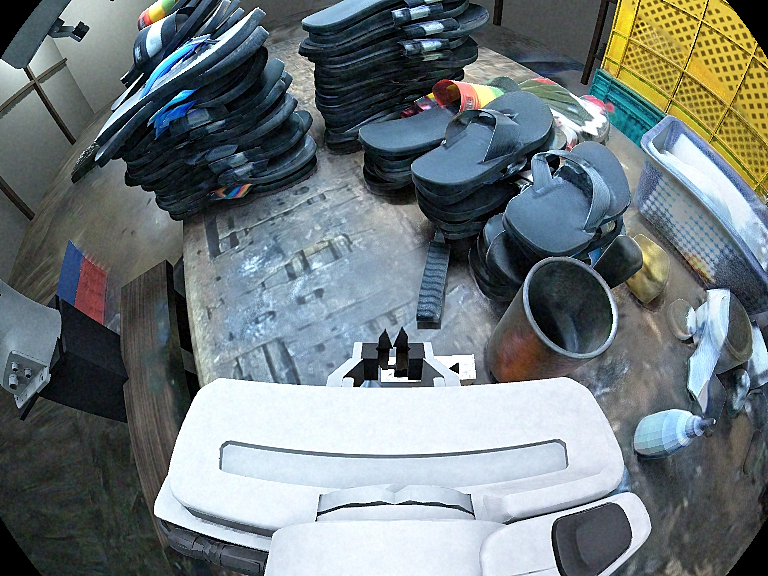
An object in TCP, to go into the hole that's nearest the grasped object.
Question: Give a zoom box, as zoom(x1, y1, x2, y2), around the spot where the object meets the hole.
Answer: zoom(320, 290, 430, 400)
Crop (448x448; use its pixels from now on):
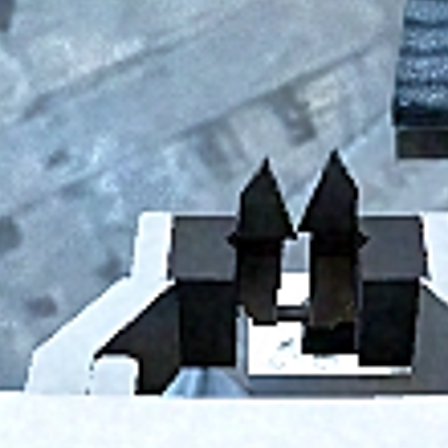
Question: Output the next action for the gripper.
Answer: Swing the object's tail end 3° left and 3° toward the top of the picture, pivoting on its lower end. Move the object 13.6 mm right. Then slide it straight in.
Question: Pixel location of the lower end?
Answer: (293, 317)
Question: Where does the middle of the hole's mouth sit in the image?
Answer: (360, 325)
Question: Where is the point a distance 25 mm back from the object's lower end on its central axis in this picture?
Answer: (294, 292)
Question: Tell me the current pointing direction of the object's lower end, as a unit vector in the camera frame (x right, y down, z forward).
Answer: [0.02, 0.43, 0.90]
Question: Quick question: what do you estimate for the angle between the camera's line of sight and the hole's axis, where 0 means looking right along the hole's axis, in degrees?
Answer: 14
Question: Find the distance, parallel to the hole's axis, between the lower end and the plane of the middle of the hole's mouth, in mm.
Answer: Hard to tell from nearly end-on: about 0 to 26 mm. A look from the side would help.
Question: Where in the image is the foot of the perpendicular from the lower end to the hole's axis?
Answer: (360, 317)
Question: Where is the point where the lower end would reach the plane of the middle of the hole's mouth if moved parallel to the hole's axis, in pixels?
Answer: (294, 325)
